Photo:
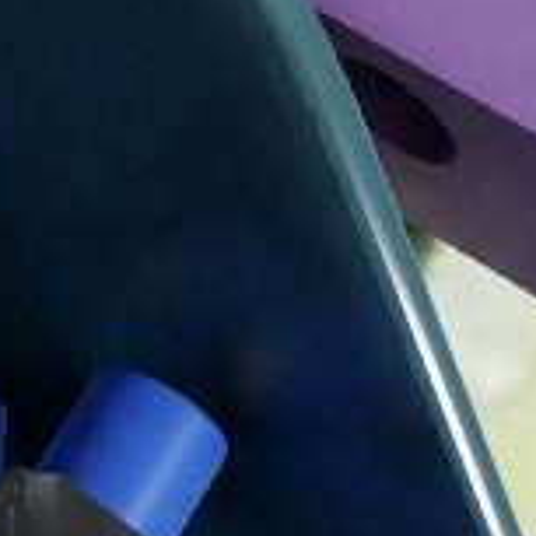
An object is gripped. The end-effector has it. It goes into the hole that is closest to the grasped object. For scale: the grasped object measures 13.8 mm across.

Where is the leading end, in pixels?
(171, 399)
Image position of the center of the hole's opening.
(389, 111)
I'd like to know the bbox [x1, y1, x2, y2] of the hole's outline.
[322, 55, 456, 165]
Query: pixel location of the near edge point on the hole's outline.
(406, 87)
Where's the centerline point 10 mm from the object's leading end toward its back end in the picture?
(115, 489)
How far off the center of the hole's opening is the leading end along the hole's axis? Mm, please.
33.0 mm
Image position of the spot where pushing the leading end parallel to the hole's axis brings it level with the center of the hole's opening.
(382, 115)
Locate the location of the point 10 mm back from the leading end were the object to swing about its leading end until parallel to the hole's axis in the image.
(105, 487)
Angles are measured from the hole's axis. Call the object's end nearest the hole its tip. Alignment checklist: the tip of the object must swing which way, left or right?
right
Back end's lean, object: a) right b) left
a
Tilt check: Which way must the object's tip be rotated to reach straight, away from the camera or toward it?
The tip must be rotated 11° toward the camera.
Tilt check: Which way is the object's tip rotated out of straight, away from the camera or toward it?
The tip is rotated 11° away from the camera.
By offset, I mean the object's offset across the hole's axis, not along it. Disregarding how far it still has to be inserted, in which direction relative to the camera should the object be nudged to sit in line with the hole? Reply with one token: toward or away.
toward
